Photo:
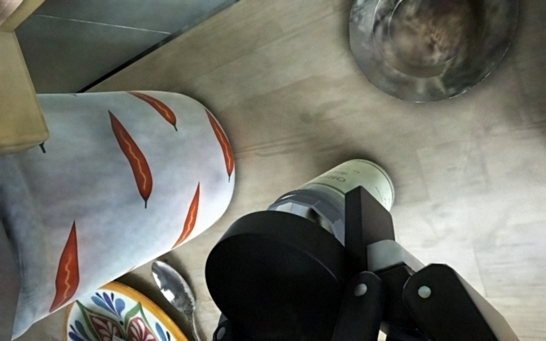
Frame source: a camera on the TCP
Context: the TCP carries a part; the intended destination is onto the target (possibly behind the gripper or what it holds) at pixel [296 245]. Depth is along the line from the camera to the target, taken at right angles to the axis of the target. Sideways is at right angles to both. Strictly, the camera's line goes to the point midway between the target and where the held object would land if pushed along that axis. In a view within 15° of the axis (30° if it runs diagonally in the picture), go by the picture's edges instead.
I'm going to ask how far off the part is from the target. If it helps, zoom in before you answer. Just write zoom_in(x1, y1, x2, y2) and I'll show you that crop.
zoom_in(130, 11, 460, 341)
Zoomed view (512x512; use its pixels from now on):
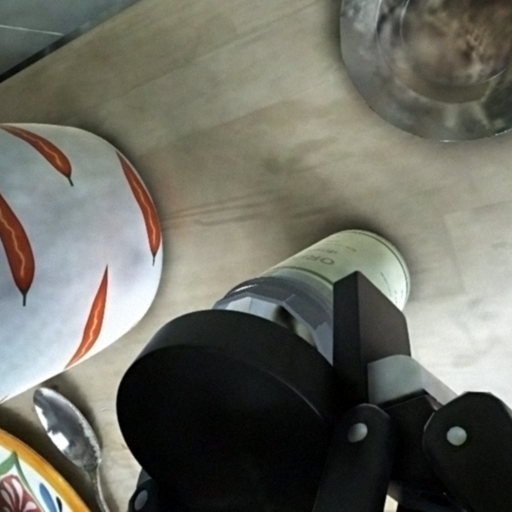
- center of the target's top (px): (258, 364)
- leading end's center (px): (242, 402)
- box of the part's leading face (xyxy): [143, 308, 355, 484]
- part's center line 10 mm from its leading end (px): (227, 433)
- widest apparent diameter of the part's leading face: 226 px
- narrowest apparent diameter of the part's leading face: 157 px
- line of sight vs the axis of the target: 36 degrees
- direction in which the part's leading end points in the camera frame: [0.36, -0.45, 0.82]
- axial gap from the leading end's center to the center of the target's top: 36 mm
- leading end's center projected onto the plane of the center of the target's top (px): (302, 345)
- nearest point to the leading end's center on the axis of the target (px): (192, 421)
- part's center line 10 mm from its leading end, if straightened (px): (220, 422)
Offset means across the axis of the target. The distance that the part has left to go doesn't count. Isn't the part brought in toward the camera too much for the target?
Yes
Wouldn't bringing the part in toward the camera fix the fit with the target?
No
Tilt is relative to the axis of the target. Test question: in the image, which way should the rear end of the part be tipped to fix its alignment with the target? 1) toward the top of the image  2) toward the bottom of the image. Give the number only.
1
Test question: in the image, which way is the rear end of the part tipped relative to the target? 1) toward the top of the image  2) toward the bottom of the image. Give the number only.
2
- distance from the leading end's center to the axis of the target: 16 mm
